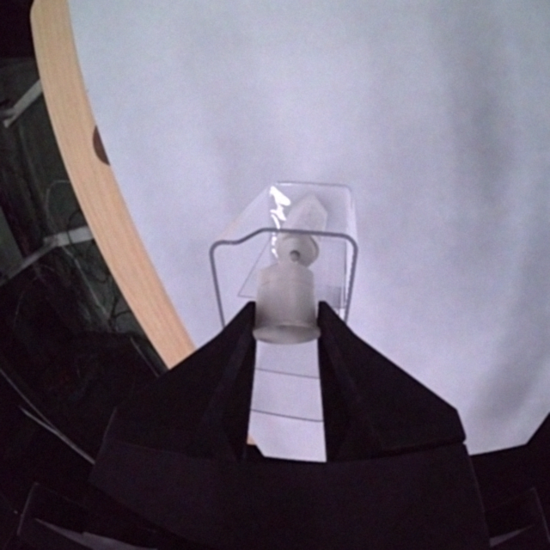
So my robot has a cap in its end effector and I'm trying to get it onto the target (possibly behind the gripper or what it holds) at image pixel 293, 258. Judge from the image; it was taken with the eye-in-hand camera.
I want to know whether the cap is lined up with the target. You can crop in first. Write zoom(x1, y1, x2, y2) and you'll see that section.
zoom(180, 200, 340, 360)
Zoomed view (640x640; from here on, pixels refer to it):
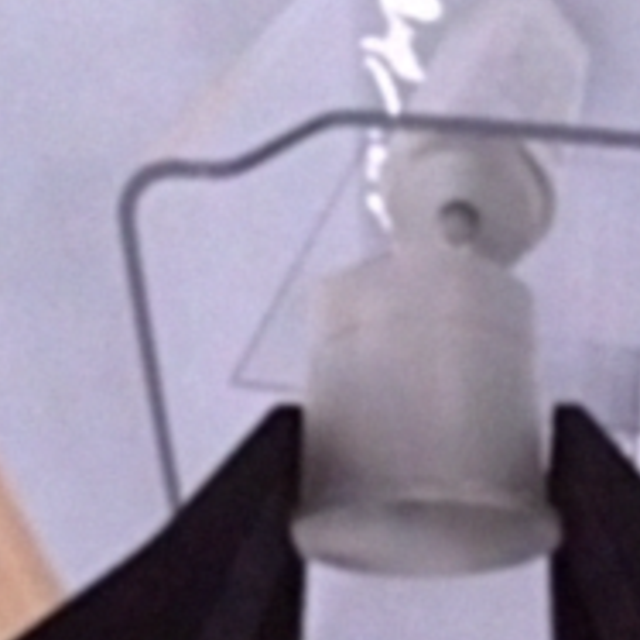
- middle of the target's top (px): [453, 234]
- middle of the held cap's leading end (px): [423, 305]
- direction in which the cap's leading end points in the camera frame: [0.02, -0.87, 0.49]
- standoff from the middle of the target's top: 2.14 cm
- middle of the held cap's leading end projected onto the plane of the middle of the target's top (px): [457, 211]
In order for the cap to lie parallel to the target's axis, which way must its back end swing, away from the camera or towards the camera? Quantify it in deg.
towards, 25°
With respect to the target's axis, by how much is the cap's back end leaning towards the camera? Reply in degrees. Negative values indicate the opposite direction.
-25
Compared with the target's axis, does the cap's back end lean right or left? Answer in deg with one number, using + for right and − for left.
18
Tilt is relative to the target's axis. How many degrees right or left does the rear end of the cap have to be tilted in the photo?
18° left.
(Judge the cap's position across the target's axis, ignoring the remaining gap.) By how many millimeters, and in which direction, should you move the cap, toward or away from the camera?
3.2 mm away from the camera
